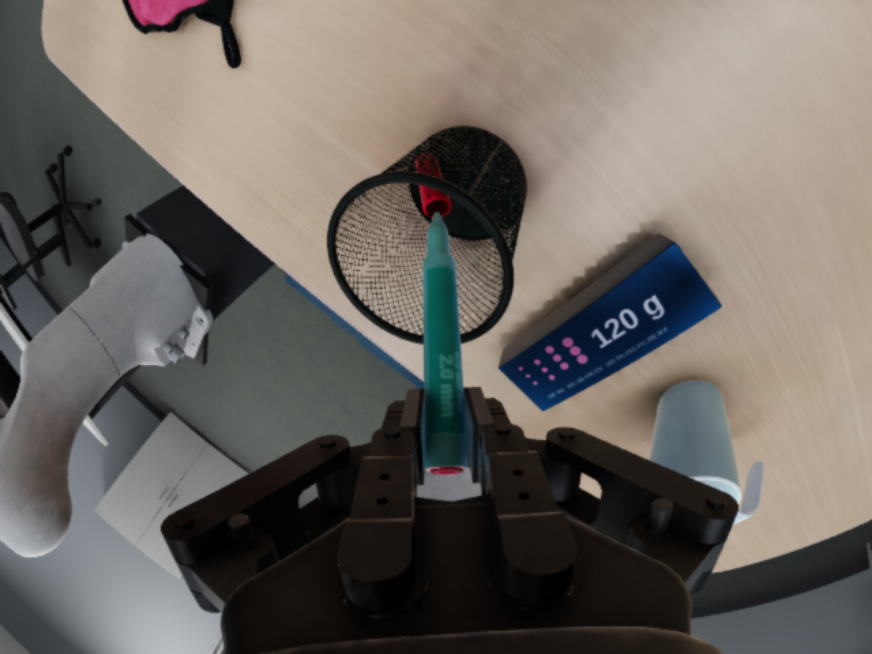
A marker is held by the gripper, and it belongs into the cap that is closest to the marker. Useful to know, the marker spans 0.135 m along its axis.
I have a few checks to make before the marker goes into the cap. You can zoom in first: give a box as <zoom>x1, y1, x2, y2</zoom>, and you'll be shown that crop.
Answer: <zoom>380, 140, 520, 280</zoom>
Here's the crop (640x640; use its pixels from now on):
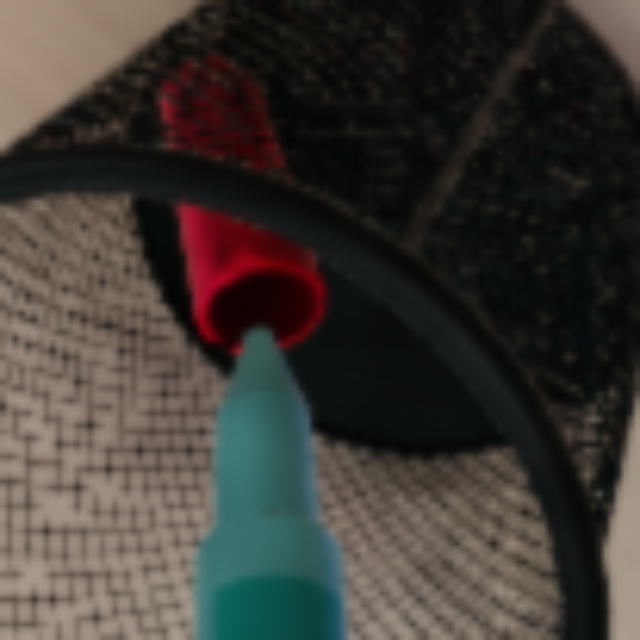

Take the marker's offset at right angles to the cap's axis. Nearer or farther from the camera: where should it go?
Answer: farther

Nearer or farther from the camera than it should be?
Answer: nearer

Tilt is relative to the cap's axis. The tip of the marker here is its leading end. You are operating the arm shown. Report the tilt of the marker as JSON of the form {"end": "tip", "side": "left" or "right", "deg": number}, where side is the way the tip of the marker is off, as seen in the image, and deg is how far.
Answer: {"end": "tip", "side": "right", "deg": 8}

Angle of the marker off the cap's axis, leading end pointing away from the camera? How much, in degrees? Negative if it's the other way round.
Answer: 5

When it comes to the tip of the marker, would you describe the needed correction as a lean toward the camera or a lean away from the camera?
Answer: Toward
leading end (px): (259, 334)
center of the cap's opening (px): (262, 310)
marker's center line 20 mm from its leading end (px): (264, 455)
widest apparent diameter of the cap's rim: 111 px
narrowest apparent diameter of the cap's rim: 74 px
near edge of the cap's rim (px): (253, 272)
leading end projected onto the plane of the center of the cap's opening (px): (248, 289)
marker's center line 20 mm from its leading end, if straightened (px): (289, 461)
